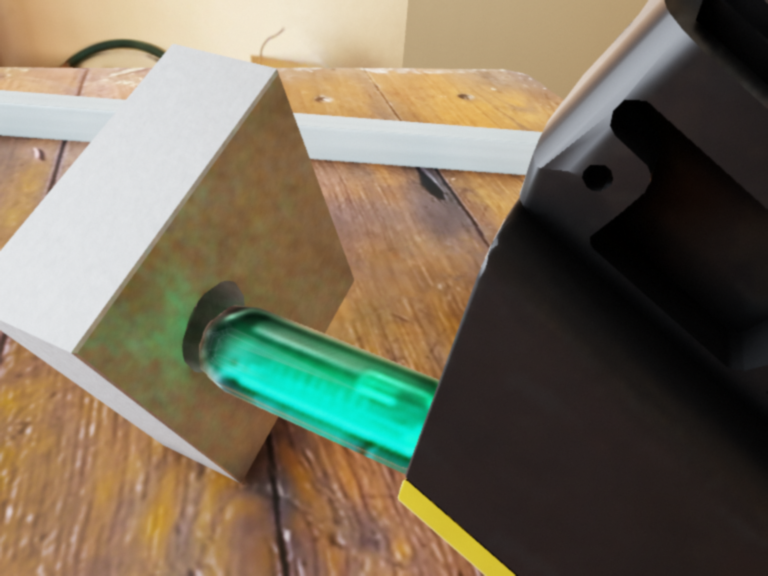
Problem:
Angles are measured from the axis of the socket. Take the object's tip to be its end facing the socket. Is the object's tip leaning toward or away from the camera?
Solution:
It's leaning toward the camera.
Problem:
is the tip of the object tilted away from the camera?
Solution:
no
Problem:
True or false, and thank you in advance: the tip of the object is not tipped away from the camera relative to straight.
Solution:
True
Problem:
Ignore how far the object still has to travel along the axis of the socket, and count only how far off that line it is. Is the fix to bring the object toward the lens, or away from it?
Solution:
Away from the lens, 6 mm.
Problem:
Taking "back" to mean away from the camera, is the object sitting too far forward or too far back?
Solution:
too far forward
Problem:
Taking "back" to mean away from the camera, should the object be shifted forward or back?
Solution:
back
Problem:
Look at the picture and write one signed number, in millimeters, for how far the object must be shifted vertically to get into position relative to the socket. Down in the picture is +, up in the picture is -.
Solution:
-2 mm
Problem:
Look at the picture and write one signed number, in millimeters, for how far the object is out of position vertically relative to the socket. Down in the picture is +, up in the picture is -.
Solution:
+2 mm
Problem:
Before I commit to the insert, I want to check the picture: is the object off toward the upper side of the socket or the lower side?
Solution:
It's off toward the lower side in the picture.
